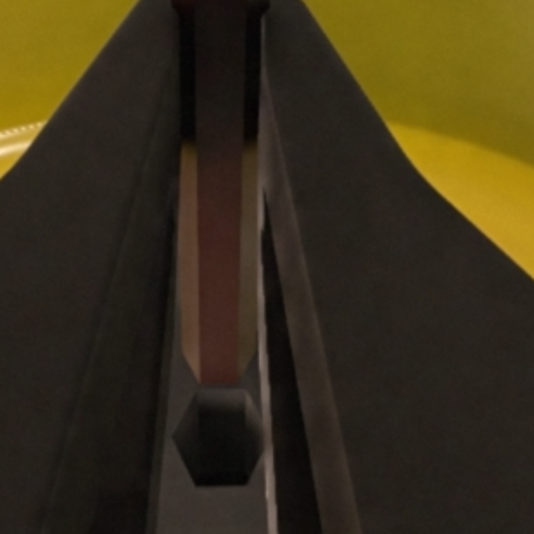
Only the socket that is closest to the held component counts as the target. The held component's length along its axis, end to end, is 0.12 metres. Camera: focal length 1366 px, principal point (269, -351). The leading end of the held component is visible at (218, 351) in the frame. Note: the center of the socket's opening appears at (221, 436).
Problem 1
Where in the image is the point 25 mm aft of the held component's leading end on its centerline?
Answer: (219, 225)
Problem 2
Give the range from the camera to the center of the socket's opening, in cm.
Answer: 19.0 cm
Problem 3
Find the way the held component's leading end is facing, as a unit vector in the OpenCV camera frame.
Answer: [-0.03, 0.78, 0.62]
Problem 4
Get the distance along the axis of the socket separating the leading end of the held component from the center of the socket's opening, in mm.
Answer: 31.9
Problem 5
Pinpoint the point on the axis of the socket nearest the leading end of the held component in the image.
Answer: (218, 303)
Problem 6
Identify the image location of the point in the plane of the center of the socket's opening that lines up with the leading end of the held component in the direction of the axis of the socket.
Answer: (221, 481)
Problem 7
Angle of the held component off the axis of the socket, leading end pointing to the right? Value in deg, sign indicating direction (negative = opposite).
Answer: -1
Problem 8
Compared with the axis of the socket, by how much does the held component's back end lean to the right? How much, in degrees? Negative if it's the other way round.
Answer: 1
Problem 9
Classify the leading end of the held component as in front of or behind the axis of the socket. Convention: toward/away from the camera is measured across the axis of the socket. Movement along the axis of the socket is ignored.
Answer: in front
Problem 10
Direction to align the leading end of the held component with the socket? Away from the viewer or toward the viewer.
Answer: away
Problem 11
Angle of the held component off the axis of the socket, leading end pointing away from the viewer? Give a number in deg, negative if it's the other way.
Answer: 1
